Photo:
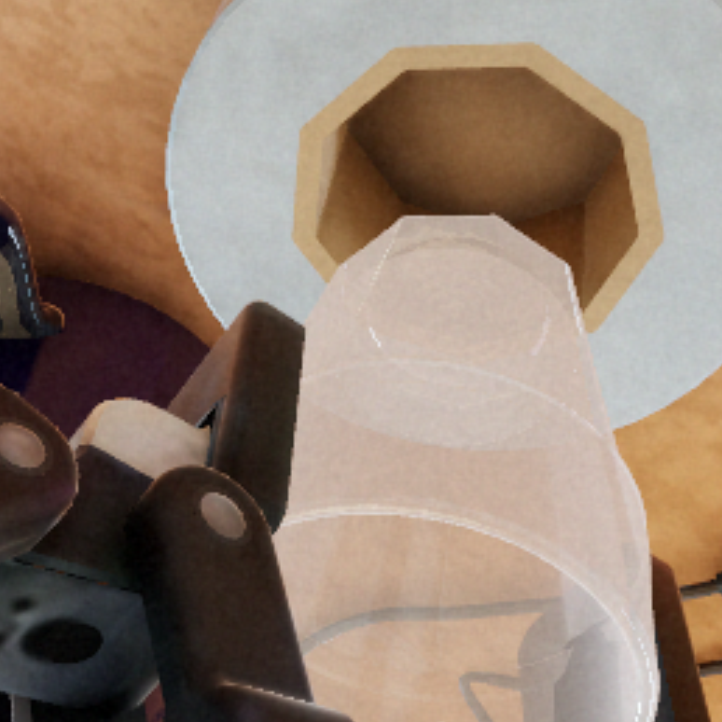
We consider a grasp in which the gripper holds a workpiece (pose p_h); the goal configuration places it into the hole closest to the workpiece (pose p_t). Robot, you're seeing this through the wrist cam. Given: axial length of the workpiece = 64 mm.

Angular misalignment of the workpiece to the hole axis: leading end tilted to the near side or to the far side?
Near side
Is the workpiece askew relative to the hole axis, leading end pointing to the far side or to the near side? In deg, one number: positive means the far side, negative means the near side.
-2
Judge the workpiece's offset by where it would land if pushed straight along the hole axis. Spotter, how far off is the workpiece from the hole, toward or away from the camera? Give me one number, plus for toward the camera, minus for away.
-1.9 mm
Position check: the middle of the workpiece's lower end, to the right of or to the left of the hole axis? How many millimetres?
0.0 mm
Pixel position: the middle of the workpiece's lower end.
(456, 313)
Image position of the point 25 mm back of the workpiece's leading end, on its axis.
(438, 435)
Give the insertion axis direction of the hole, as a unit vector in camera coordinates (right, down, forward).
[0.17, -0.60, 0.78]
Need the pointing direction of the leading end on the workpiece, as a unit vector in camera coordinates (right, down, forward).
[0.17, -0.62, 0.77]
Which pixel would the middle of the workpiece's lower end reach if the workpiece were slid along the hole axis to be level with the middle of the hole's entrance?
(470, 222)
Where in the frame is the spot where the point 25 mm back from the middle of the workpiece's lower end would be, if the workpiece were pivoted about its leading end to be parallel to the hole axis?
(438, 431)
